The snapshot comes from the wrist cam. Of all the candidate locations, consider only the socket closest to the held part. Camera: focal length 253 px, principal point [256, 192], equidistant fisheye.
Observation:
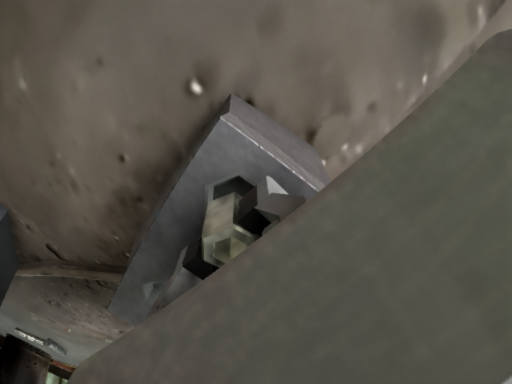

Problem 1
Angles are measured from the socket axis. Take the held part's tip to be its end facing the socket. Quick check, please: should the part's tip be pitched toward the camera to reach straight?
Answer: No
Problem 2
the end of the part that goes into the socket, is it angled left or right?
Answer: left
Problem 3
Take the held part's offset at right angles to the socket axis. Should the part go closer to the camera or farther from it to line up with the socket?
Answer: Closer
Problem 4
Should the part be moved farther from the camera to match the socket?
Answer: No
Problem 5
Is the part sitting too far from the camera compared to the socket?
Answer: Yes
